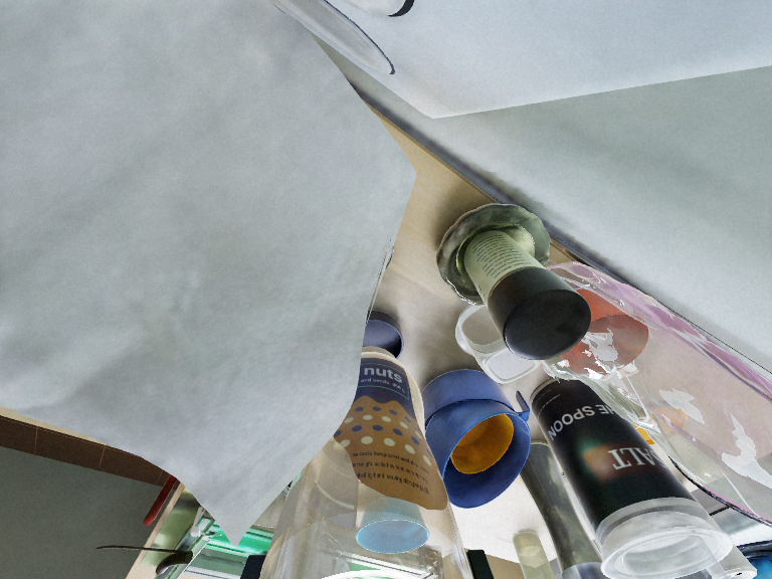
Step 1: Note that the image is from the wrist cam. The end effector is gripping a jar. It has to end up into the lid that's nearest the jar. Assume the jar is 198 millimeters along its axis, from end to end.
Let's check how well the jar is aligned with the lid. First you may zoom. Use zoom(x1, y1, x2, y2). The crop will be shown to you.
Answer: zoom(150, 149, 580, 579)
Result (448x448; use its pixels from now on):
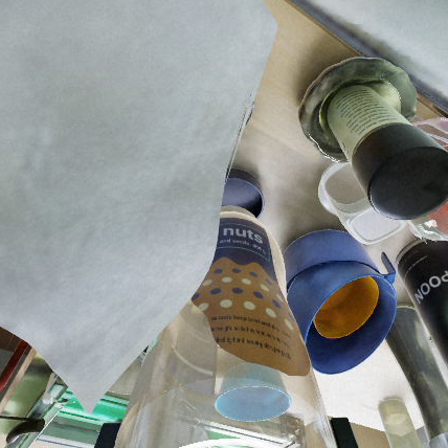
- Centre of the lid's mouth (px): (231, 204)
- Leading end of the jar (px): (229, 236)
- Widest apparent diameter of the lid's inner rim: 63 px
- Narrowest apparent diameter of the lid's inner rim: 49 px
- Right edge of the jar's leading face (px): (262, 237)
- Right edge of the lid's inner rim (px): (262, 205)
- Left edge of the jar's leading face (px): (196, 235)
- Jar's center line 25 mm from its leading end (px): (229, 249)
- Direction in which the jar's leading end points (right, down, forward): [-0.04, -0.15, 0.99]
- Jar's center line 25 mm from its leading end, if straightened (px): (228, 257)
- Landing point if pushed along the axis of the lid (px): (230, 216)

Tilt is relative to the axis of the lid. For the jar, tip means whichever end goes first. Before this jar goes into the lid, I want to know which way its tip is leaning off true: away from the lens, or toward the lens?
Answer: Away from the lens

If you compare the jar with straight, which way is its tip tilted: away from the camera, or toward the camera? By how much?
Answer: Away from the camera, 20 degrees

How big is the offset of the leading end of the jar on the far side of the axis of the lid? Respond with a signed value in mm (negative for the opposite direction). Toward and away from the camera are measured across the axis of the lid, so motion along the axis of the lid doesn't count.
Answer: 16
